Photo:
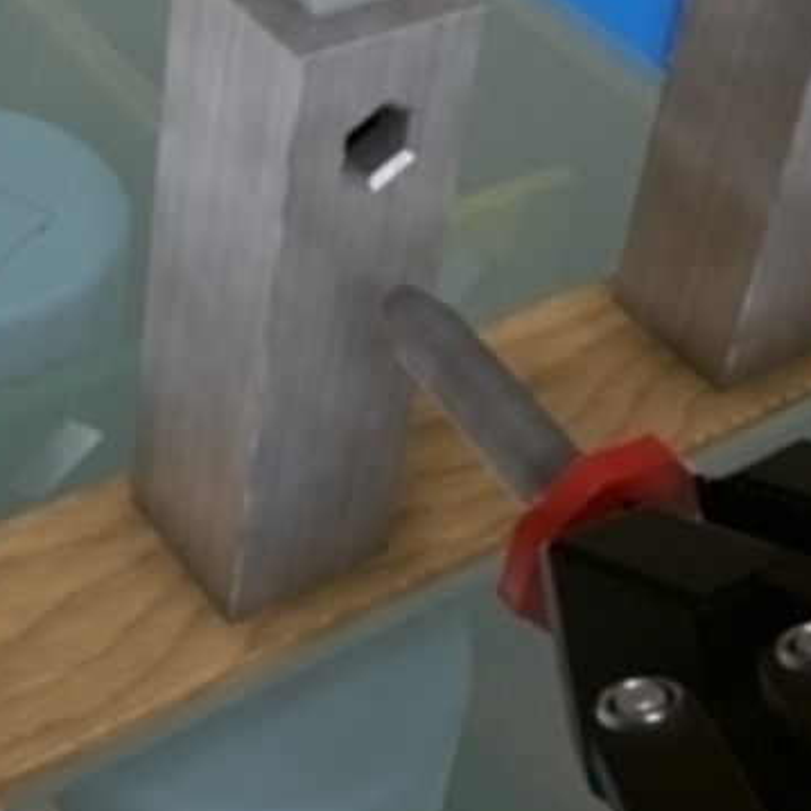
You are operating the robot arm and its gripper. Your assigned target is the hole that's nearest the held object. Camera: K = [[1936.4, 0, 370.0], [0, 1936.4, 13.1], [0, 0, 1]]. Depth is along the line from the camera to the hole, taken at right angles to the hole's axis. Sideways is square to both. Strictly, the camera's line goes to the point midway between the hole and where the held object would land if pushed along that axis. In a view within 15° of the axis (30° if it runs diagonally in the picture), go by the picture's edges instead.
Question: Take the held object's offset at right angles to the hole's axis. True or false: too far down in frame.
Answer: True
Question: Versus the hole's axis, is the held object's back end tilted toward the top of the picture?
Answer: no
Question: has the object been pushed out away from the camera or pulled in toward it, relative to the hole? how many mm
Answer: pulled in toward the camera, 1.1 mm
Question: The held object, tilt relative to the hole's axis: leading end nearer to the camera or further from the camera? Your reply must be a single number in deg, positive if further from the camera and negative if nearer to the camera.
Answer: 2.4
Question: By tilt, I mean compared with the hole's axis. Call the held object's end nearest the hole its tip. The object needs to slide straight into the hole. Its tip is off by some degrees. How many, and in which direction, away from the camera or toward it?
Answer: 2.4 degrees, away from the camera.
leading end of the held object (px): (396, 298)
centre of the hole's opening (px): (380, 145)
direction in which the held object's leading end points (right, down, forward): [-0.52, -0.51, 0.69]
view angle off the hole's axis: 52.0 deg
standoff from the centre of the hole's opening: 12.9 mm
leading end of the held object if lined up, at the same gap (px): (471, 226)
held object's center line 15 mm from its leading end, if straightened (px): (511, 409)
